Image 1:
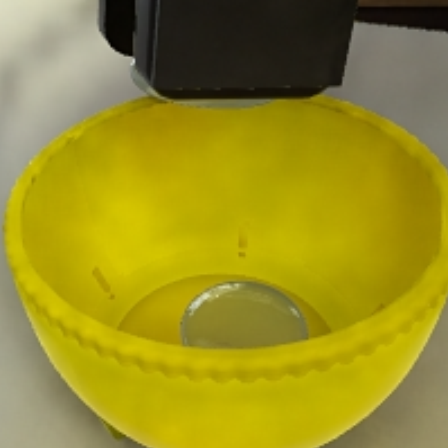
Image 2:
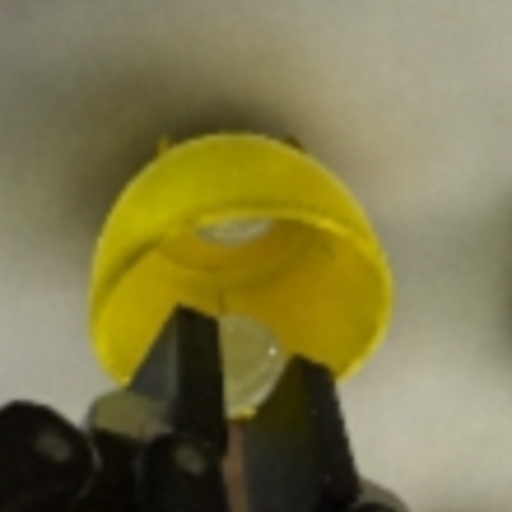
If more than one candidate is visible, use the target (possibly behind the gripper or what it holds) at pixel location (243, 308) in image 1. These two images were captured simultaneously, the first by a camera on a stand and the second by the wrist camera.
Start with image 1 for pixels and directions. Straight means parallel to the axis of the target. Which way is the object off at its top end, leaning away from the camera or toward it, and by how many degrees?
Away from the camera, 13°
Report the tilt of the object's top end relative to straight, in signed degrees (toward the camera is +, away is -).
-13°
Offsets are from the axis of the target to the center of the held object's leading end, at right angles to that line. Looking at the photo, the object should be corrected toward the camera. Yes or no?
Yes
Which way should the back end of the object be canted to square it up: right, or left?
It should be canted left.
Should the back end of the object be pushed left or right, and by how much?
Left, 8°
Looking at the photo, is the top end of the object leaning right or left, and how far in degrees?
Right, 8°
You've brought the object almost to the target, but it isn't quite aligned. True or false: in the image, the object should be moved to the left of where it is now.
False
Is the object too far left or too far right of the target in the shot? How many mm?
Left, 5.0 mm
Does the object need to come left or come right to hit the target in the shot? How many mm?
Right, 5.0 mm
